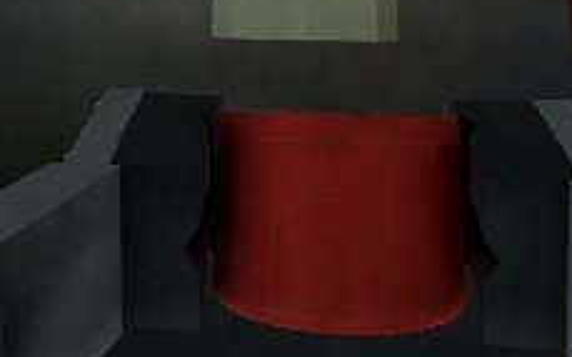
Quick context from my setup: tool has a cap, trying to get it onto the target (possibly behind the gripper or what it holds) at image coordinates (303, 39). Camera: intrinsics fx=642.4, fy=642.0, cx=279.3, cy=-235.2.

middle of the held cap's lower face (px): (335, 112)
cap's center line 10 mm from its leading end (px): (336, 206)
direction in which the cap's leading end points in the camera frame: [0.02, -0.88, 0.47]
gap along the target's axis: 8.6 mm
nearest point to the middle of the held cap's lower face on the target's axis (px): (302, 110)
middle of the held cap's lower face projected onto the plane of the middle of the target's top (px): (334, 40)
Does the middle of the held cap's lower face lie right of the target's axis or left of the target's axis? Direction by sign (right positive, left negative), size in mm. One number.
+4.2
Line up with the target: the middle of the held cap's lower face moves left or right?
left
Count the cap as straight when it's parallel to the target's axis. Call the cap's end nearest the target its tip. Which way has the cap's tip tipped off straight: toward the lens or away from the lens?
Away from the lens, by 6°.
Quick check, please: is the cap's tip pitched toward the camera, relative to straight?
No
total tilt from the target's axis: 6 deg
